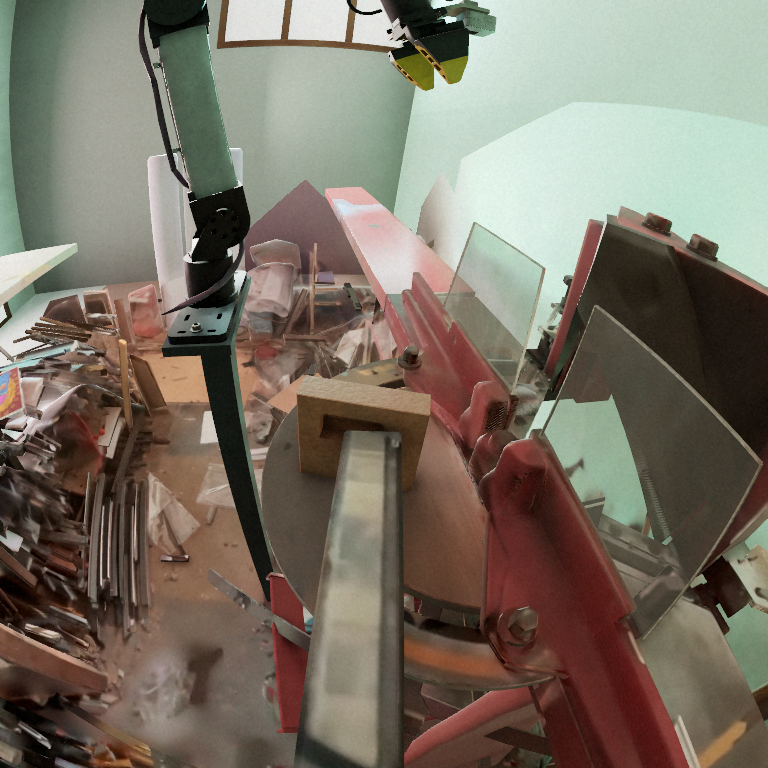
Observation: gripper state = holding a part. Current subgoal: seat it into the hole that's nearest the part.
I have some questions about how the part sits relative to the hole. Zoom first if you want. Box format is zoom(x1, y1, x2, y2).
zoom(240, 320, 540, 620)
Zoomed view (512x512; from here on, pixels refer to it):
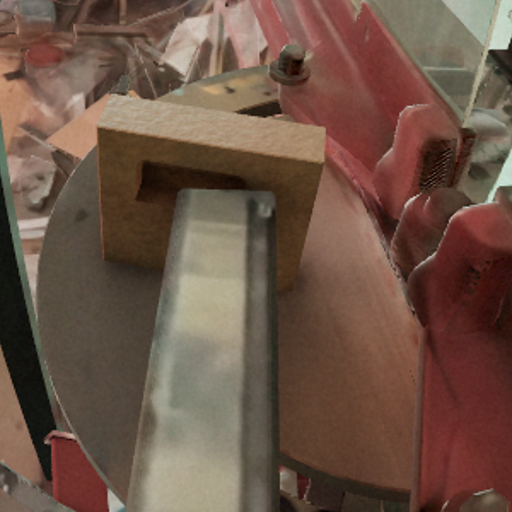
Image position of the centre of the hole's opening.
[189, 189]
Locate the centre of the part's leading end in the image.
[225, 206]
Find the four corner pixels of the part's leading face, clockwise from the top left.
[176, 188], [275, 191], [271, 224], [176, 221]
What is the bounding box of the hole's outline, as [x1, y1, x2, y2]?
[135, 158, 246, 218]
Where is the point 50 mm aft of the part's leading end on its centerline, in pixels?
[228, 309]
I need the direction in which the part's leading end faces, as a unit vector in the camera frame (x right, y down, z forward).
[-0.04, -0.52, 0.85]
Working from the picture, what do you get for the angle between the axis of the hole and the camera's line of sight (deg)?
44°
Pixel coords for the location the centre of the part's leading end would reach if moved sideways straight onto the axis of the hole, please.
[186, 199]
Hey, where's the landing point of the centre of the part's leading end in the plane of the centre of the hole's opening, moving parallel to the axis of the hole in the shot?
[227, 197]
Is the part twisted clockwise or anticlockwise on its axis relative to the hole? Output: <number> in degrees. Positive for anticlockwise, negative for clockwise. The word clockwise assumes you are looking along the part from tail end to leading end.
2
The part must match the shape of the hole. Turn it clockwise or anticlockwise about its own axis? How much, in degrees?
clockwise, 2°
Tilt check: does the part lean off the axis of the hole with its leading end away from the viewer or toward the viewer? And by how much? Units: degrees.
away, 6°
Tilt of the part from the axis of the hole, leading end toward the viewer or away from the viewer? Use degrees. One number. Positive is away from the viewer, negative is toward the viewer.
6
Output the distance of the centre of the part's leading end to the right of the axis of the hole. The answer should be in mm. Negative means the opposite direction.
14.5
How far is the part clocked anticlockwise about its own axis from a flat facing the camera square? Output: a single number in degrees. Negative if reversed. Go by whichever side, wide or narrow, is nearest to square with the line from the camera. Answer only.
-4
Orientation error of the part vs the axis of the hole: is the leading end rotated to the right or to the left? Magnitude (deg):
left, 8°
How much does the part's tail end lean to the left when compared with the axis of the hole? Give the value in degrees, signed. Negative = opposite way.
-8
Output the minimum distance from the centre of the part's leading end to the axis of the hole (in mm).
14.5 mm
